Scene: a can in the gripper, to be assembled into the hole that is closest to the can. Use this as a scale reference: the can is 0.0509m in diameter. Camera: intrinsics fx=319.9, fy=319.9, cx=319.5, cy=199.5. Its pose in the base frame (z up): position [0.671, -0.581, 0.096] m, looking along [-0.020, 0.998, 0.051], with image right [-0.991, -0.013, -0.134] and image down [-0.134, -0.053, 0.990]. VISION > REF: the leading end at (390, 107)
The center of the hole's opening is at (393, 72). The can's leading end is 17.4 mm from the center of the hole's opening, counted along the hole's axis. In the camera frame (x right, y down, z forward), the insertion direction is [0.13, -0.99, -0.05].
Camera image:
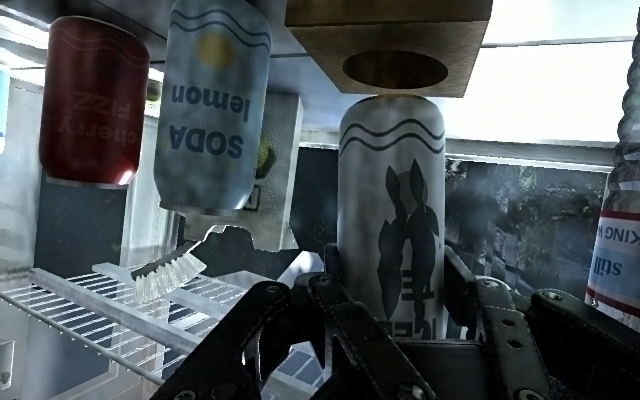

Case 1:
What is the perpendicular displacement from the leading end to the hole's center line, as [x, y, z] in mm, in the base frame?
[1.0, 1.5, 0.0]

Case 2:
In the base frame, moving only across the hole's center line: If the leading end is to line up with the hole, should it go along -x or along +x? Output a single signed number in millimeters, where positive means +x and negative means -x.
+1

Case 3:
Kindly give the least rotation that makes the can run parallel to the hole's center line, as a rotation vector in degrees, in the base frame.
[-5, 6, 0]

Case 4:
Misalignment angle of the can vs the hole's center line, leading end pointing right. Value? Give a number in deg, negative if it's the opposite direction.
-7

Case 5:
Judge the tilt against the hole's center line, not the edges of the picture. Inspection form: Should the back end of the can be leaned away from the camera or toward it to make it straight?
The back end should be leaned 3° away from the camera.

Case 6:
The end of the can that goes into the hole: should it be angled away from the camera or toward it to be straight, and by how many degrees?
Toward the camera, 3°
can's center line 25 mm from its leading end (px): (389, 157)
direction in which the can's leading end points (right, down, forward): [0.02, -1.00, 0.03]
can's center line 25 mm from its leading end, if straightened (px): (383, 157)
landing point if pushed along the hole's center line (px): (395, 71)
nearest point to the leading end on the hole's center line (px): (388, 107)
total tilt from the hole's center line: 8 deg
